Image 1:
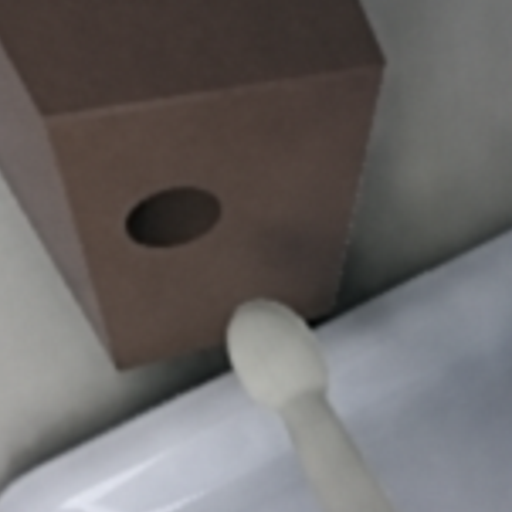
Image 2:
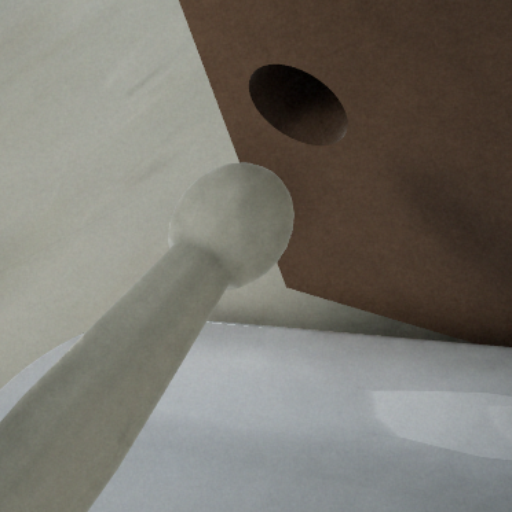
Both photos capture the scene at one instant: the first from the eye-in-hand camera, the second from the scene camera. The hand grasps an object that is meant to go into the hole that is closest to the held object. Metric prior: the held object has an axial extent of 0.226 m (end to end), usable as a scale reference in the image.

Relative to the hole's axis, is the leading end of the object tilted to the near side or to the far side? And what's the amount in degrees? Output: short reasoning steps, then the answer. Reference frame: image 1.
If it were straight, the object would be seen about 68° from end-on
It's seen about 65° from end-on
Its tail end leans 68 - 65 = 3° to the near side, so its leading end points to the far side
So: far side, 3°
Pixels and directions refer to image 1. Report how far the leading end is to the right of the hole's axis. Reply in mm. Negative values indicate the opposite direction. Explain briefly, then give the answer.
Leading end at (250,305), hole at (174,218)
Gap along the axis ≈ 14.9 mm
Pushed straight in, it lands at (199,208)
Its miss has a component of 26.6 px right
Scale that way ≈ 6.1 px/mm
Offset = 26.6 / 6.1 = 4.4 mm
So: 4.4
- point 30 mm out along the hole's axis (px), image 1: (275,407)
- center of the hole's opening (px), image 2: (297,106)
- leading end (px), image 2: (268,178)
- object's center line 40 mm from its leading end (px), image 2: (93,402)
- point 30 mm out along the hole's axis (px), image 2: (187,260)
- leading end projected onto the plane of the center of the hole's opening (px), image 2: (320,104)
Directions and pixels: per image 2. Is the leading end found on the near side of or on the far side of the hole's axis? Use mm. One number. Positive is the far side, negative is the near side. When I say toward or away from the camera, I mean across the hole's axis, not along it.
-3.6
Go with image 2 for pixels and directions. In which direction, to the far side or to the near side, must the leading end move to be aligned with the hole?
far side
